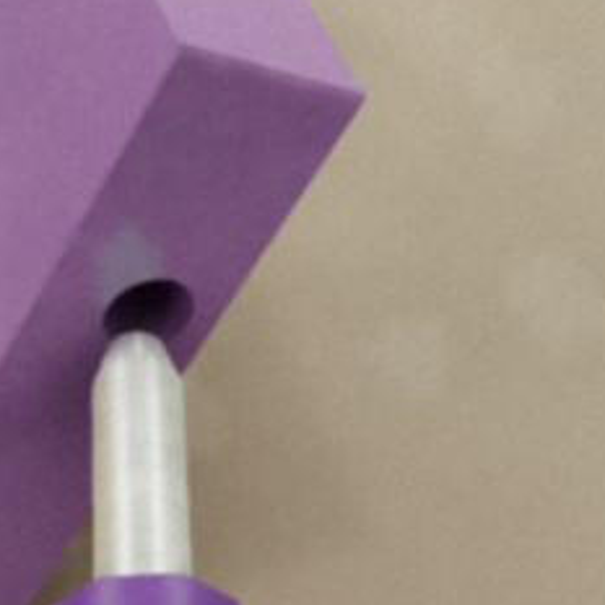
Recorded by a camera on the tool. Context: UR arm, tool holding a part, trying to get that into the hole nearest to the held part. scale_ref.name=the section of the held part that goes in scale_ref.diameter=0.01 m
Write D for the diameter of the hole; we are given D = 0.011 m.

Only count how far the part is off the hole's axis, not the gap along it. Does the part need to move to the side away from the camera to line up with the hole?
No
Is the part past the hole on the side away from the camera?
Yes
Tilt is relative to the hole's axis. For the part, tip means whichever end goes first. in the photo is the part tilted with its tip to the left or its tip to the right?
right
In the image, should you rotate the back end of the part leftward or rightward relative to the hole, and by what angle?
Rightward, 16°
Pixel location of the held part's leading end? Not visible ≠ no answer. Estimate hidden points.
(136, 347)
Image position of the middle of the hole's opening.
(148, 315)
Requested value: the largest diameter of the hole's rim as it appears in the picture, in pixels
97 px
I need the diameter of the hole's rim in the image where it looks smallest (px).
64 px
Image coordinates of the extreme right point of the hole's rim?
(193, 296)
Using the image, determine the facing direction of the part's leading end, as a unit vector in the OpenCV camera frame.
[-0.04, -0.77, 0.63]
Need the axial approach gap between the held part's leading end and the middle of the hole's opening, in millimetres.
3.0 mm
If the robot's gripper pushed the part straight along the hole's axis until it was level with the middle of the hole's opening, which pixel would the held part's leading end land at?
(128, 329)
